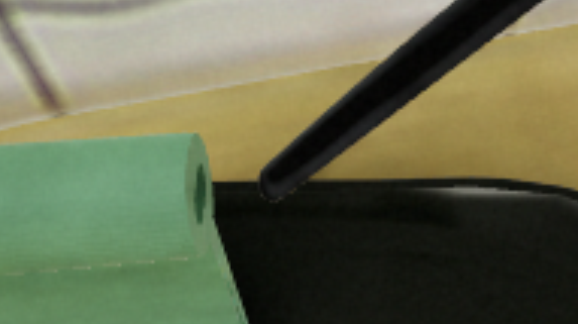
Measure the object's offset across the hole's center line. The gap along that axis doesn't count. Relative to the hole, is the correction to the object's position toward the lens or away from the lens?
Away from the lens

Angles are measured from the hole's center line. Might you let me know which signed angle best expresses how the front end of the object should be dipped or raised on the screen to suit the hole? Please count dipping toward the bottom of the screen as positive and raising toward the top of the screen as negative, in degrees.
-32°

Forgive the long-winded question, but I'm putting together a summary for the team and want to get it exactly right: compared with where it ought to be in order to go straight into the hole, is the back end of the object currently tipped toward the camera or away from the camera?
Toward

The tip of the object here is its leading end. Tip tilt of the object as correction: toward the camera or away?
As correction, the tip should be tilted 23° toward the camera.

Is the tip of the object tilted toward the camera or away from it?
away
